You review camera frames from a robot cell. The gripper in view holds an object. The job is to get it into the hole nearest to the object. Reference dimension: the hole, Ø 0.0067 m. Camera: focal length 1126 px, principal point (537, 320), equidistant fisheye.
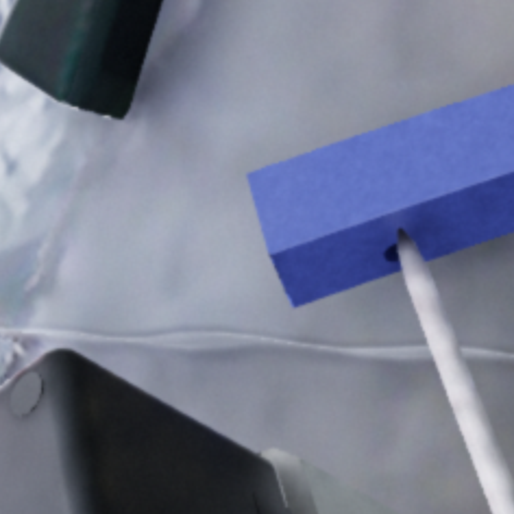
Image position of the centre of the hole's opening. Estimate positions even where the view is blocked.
(397, 252)
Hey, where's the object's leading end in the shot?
(400, 229)
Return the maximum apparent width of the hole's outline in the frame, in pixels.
28
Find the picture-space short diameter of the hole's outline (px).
17
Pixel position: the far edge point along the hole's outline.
(400, 260)
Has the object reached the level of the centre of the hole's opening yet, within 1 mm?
Yes
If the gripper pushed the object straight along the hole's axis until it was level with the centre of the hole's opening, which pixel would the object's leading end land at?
(399, 227)
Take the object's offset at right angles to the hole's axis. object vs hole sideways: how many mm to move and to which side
2.5 mm, left
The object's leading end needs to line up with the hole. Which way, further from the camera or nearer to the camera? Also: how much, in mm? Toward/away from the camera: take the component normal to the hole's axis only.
8.6 mm further
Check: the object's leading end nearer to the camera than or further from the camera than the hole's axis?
Nearer
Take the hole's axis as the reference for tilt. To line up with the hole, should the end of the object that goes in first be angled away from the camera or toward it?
toward
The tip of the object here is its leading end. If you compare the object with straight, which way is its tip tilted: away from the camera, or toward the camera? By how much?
Away from the camera, 9 degrees
